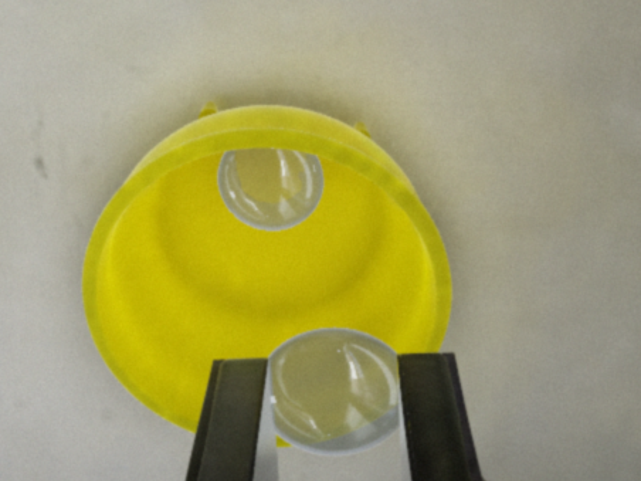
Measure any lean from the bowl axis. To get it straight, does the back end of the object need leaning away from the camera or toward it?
Toward the camera

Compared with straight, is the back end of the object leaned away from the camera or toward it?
Away from the camera

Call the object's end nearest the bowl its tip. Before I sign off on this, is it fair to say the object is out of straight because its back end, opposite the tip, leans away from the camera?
Yes

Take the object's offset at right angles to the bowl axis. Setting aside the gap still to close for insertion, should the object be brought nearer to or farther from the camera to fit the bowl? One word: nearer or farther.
farther

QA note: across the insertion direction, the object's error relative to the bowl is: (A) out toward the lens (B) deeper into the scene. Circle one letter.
A

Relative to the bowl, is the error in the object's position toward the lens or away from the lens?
Toward the lens

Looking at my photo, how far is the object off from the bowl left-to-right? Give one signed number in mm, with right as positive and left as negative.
+10.4 mm
